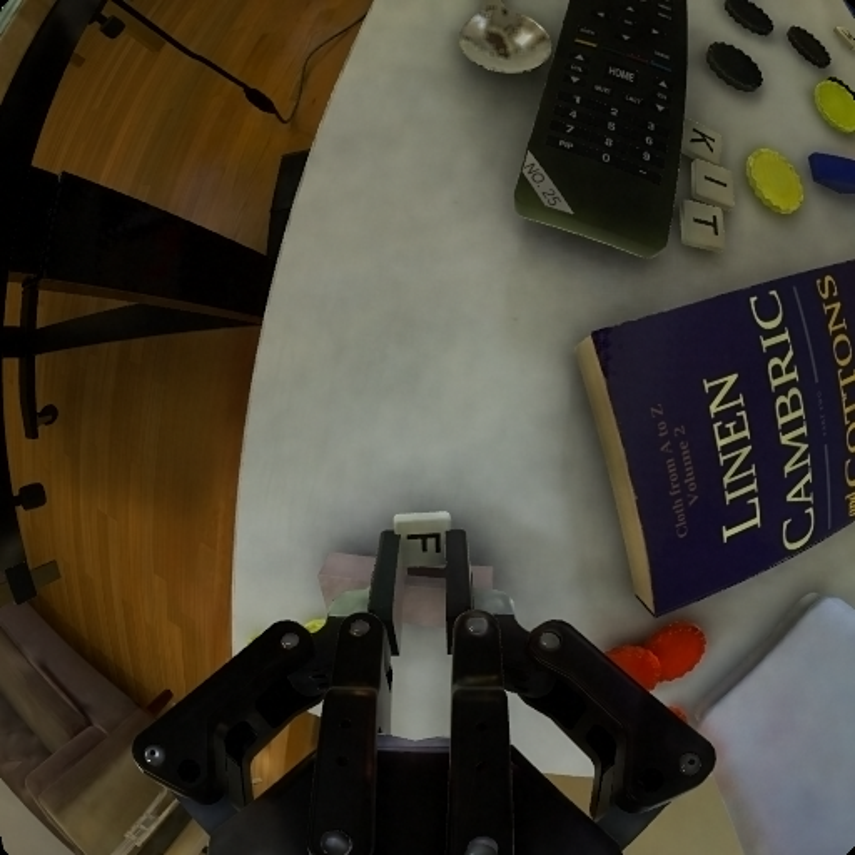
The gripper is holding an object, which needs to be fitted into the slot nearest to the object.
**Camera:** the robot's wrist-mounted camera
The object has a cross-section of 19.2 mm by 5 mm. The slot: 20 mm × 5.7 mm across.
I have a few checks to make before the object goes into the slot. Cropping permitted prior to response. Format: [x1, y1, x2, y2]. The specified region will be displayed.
[340, 460, 510, 630]
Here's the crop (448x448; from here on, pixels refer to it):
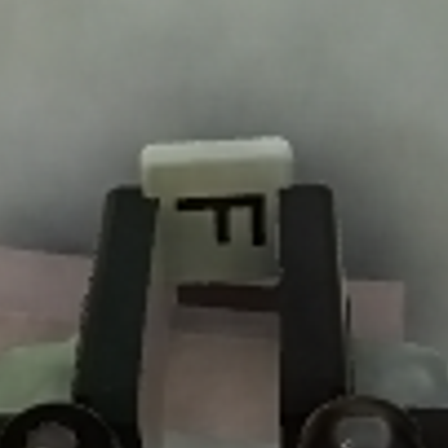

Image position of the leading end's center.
[221, 275]

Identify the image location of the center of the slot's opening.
[239, 297]

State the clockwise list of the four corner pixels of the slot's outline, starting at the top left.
[175, 278], [311, 289], [307, 315], [166, 303]

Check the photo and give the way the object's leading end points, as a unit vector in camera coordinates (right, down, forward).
[0.03, 0.97, 0.23]

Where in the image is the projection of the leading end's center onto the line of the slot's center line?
[237, 247]

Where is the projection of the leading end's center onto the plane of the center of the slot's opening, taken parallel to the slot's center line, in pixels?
[223, 325]

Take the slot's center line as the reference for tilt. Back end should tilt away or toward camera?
toward

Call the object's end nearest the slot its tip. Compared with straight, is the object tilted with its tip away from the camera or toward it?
It's tilted with its tip toward the camera.

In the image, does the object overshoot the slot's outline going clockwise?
No.

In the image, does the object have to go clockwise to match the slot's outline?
Yes.

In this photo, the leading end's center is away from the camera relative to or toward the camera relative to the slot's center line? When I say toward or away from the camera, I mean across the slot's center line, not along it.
Toward

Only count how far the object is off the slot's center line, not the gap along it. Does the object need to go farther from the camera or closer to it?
Farther from the camera, by 5.9 mm.

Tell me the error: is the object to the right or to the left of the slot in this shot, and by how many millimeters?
To the left, 2.4 millimeters

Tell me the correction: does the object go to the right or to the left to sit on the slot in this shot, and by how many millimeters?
To the right, 2.4 millimeters

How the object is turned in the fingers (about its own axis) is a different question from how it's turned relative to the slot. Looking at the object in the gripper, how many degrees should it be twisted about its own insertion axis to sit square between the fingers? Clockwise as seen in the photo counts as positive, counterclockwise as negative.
5.6°

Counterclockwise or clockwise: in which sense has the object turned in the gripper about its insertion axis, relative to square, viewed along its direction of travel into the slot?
Counterclockwise

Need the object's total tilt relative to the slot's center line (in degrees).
8.3
